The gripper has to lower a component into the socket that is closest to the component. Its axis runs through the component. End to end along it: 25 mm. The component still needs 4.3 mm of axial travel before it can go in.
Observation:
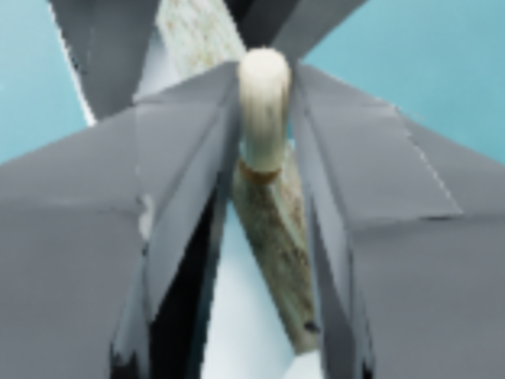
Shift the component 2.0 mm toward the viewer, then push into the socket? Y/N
No. That move goes the wrong way. Tilt the component's rear end 14° to the right and 7° away from the viewer, pivoting on its lower end. Move the component 2.0 mm away from the viewer. Then slide it straight in.
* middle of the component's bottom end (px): (264, 159)
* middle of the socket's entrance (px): (259, 165)
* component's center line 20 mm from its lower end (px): (263, 81)
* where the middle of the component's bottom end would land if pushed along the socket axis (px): (257, 174)
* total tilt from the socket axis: 16°
